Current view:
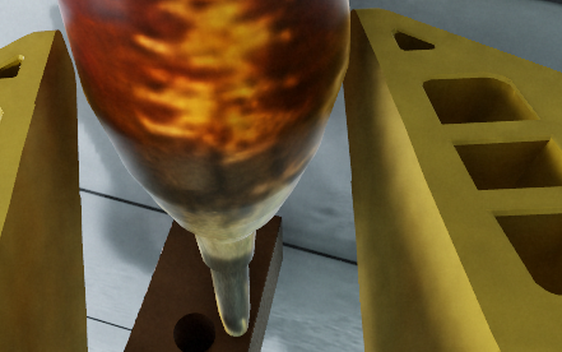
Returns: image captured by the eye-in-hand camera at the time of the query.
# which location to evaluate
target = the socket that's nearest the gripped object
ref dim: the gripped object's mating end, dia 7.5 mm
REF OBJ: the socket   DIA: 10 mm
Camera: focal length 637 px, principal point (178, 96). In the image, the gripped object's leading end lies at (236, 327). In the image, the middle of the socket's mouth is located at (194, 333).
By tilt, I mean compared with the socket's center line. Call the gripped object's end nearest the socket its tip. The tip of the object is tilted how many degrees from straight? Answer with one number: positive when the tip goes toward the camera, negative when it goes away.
+6°
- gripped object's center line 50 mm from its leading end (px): (216, 181)
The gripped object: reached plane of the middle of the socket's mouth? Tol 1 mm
yes
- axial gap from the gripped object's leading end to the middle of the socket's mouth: 0.7 mm
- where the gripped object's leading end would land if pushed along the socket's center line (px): (236, 328)
